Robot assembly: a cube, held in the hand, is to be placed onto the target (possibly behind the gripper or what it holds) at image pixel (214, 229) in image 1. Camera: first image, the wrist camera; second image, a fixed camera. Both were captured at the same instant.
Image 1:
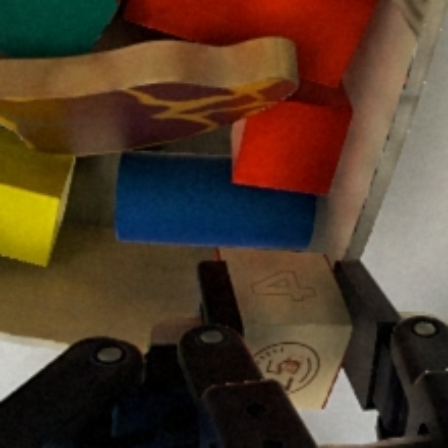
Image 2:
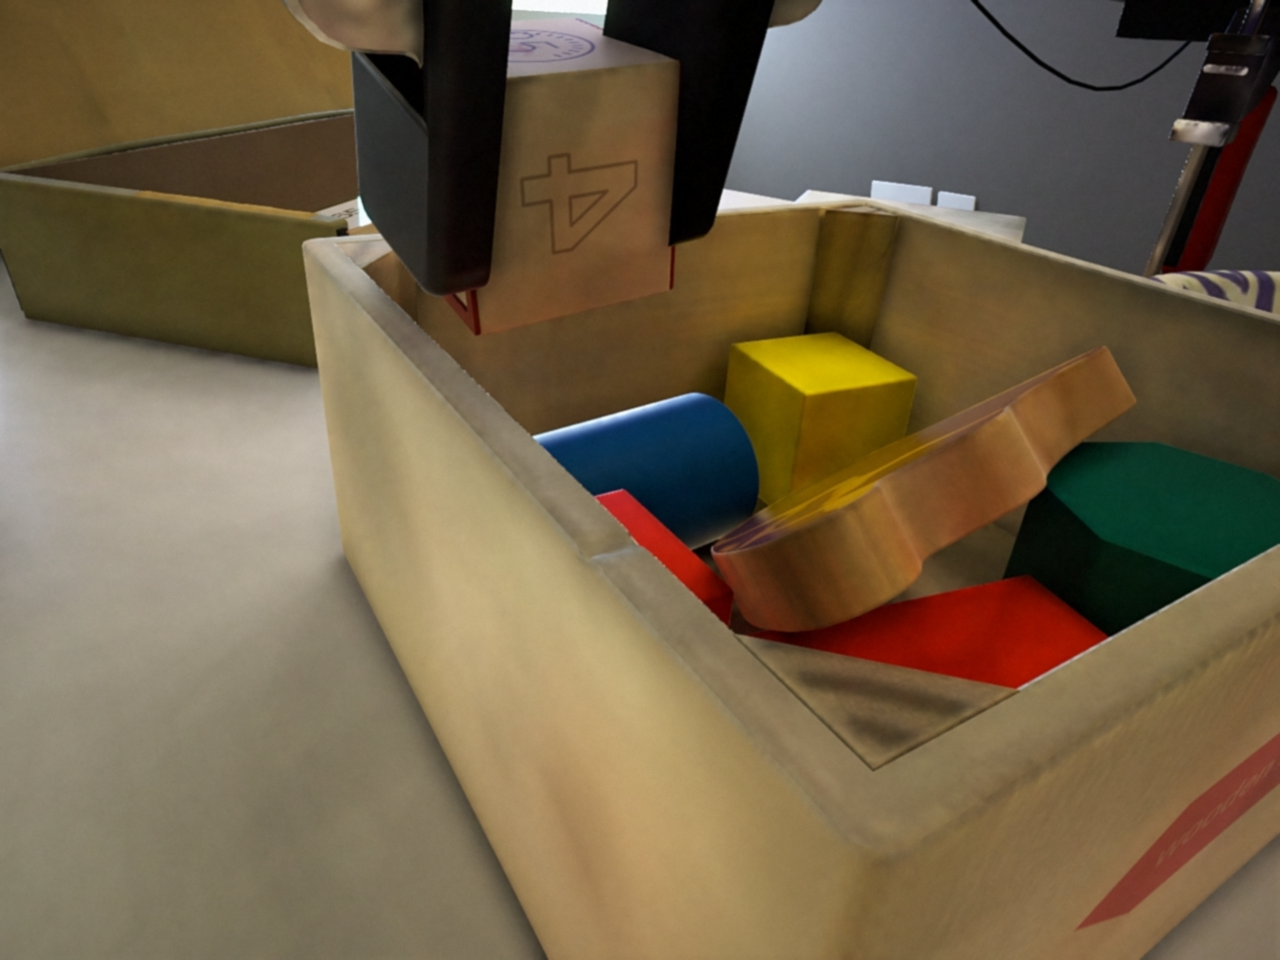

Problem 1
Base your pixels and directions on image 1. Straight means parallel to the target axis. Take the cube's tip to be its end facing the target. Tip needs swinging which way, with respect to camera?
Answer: Toward the camera.

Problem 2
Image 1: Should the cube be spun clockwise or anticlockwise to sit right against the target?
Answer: anticlockwise

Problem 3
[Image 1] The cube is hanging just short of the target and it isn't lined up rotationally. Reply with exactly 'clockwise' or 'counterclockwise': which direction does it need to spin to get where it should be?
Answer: counterclockwise

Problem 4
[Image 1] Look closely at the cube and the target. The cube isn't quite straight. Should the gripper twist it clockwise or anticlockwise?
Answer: anticlockwise

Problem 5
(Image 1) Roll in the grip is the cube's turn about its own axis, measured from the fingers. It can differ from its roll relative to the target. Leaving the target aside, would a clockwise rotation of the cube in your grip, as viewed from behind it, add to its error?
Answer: Yes

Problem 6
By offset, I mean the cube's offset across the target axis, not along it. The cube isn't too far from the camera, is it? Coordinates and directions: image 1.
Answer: No, it isn't.

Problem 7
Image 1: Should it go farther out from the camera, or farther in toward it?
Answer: Farther out from the camera, 2.4 mm.

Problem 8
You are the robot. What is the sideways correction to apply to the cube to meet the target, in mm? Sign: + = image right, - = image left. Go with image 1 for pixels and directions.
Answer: -12.7 mm

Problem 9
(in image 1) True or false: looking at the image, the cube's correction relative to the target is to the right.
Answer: False

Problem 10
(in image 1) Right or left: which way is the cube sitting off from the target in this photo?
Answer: right

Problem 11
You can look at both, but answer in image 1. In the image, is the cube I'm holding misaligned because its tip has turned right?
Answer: No
